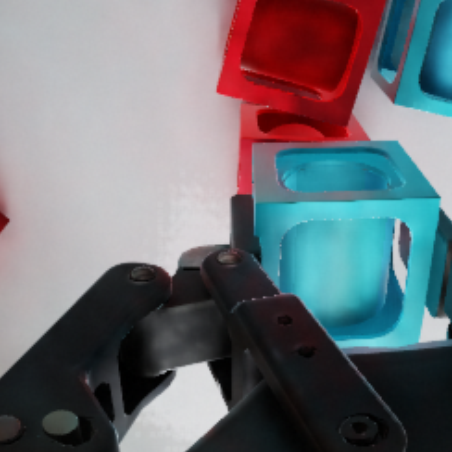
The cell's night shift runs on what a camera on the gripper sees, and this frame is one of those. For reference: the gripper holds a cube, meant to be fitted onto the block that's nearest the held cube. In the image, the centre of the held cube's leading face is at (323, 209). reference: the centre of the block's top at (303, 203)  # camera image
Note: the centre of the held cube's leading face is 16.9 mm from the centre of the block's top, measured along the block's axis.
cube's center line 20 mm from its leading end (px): (334, 238)
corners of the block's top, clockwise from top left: (239, 138), (375, 141), (360, 261), (235, 259)
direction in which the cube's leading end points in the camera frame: [0.01, -0.28, 0.96]
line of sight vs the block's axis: 24.6°
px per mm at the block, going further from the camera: 2.7
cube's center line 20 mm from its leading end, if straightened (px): (332, 238)
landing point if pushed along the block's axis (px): (316, 188)

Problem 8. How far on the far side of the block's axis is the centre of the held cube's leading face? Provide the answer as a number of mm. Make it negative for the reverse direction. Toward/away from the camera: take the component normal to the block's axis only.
-3.9

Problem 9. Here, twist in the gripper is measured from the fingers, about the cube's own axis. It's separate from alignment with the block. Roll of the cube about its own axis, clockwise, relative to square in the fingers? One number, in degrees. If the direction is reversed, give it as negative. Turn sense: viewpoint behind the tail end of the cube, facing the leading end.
-0.1
